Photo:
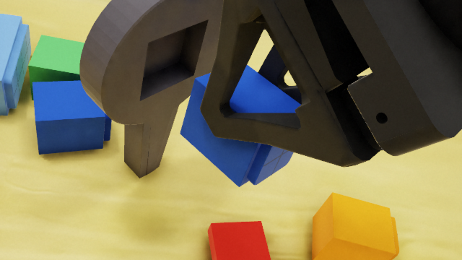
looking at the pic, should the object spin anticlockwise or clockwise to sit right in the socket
anticlockwise
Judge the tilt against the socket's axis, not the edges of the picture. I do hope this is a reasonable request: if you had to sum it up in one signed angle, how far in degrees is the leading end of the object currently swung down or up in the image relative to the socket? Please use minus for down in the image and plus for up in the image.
-2.6°
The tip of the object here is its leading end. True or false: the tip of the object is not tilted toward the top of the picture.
True
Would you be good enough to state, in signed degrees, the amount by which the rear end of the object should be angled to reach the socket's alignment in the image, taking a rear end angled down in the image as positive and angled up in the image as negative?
+2.6°
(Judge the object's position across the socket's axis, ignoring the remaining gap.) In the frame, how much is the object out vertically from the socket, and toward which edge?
0.8 mm, toward the bottom edge
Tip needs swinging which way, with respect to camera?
Toward the camera.
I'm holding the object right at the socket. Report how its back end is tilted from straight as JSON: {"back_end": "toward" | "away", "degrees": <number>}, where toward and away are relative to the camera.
{"back_end": "toward", "degrees": 4.4}
